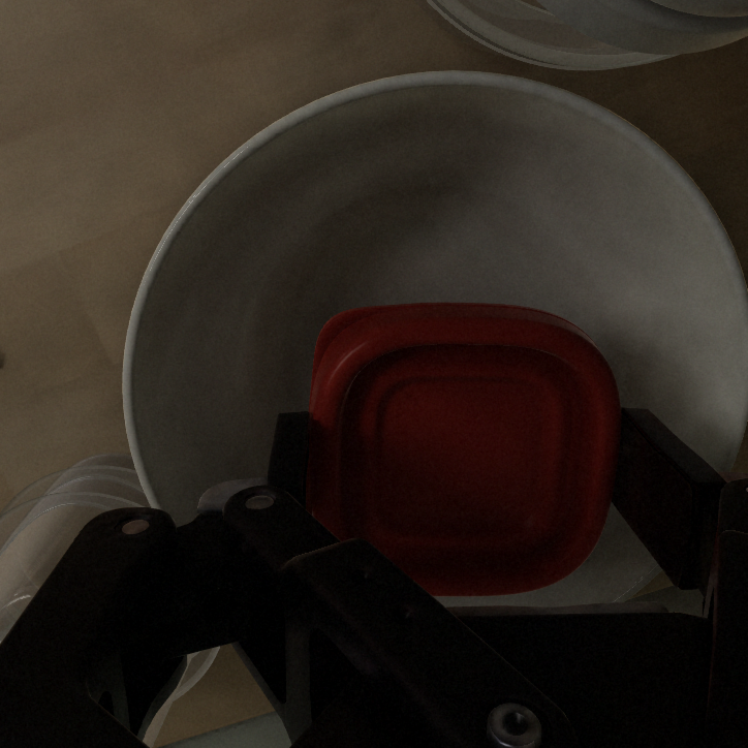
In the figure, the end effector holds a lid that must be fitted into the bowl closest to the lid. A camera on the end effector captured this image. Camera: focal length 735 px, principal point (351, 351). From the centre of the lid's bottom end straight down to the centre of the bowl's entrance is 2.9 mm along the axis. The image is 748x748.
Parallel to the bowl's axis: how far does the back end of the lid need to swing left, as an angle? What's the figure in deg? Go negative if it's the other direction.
1
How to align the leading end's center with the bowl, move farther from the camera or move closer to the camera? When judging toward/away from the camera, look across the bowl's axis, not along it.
Closer
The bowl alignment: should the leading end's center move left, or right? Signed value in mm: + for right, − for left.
-0.4
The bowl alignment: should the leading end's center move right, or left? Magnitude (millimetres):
0.4 mm left
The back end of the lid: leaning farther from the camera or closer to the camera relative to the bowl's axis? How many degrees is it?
1 degree farther
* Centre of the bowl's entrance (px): (439, 410)
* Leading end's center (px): (452, 441)
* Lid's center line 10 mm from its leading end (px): (460, 461)
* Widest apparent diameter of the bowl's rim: 613 px
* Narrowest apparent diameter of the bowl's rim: 566 px
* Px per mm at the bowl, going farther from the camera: 4.0
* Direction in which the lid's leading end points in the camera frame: [-0.03, -0.31, 0.95]
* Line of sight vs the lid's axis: 27 degrees
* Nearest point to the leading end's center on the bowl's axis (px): (441, 414)
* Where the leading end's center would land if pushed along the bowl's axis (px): (450, 436)
